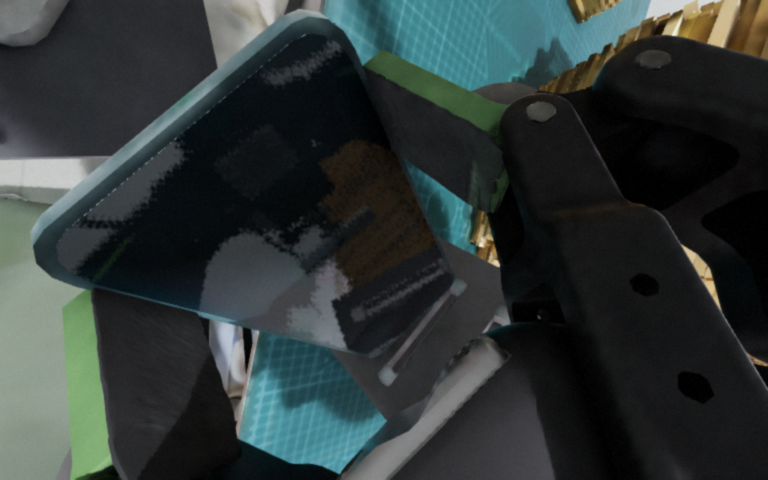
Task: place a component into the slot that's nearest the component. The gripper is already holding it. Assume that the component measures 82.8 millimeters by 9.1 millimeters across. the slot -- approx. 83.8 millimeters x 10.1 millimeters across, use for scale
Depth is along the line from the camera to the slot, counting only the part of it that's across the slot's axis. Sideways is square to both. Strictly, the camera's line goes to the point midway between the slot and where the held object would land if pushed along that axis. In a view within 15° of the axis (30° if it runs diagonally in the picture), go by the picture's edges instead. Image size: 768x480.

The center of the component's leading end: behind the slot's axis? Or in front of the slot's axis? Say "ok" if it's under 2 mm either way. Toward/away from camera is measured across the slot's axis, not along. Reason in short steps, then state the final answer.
Leading end at [413, 315], slot at [425, 327]
Gap along the axis ≈ 23.6 mm
Pushed straight in, it lands at [419, 326]
Its miss has a component of 3.2 px away from the viewer
Scale that way ≈ 1.25 px/mm
Offset = 3.2 / 1.25 = 2.6 mm
So: behind
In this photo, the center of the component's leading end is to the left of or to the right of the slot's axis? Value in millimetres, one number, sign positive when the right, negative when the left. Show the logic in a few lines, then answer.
Leading end at [413, 315], slot at [425, 327]
Gap along the axis ≈ 23.6 mm
Pushed straight in, it lands at [419, 326]
Its miss has a component of 4.8 px to the left
Scale that way ≈ 1.24 px/mm
Offset = 4.8 / 1.24 = 3.9 mm
So: -3.9
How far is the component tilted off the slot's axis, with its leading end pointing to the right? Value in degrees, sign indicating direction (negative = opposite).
8
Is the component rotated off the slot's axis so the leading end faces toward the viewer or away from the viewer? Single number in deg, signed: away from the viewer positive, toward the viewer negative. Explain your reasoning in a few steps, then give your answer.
Leading end at [413, 315]
50 mm back along its center line: [388, 295]
If it were straight, that would be at [397, 284]
The difference has a component of 4.9 px toward the viewer
At about 1.52 px/mm, that's 4.9 / 1.52 = 3.2 mm
Its tail end leans asin(3.2 / 50) = 4° that way, so its leading end points away from the viewer
So: 4
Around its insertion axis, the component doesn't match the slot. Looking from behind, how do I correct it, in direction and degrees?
Counter-clockwise by 11°
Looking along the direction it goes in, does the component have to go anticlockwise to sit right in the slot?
Yes
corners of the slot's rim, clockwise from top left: [450, 285], [460, 292], [395, 375], [385, 366]
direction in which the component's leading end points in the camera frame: [0.39, 0.49, 0.78]
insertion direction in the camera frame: [0.29, 0.60, 0.75]
